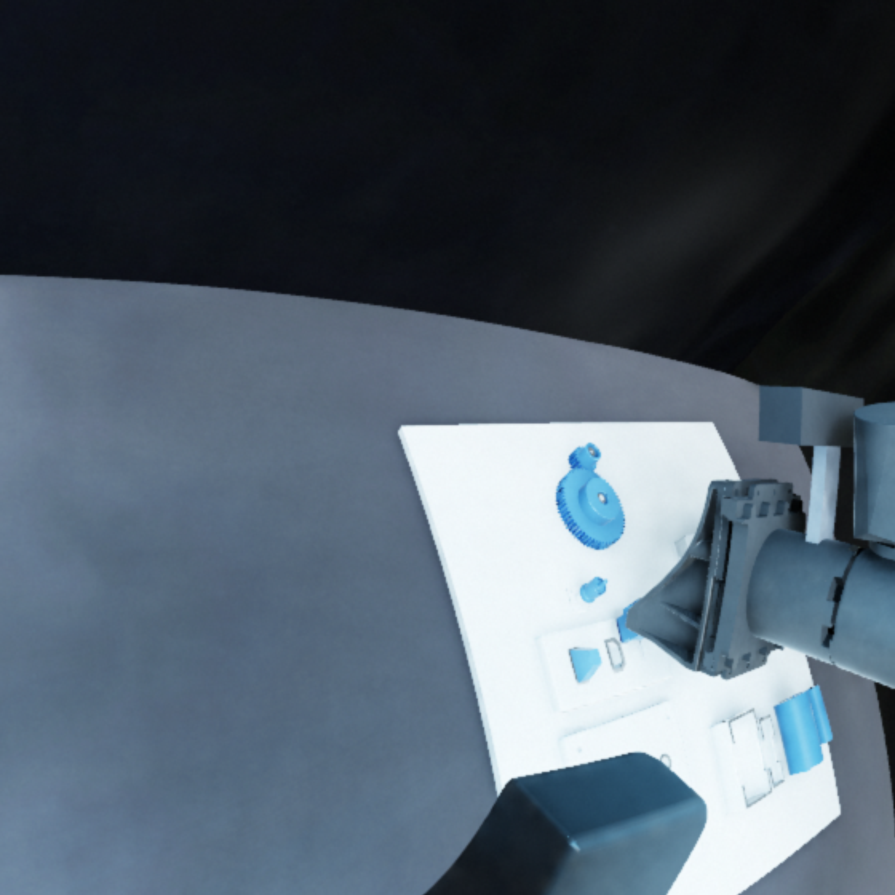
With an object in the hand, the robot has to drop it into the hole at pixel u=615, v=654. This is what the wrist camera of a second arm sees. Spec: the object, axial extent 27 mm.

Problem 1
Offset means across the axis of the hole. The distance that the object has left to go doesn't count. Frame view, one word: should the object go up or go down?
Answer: down

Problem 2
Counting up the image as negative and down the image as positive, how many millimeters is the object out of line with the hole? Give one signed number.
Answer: -11.9 mm

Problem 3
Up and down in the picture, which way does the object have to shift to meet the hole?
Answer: Down
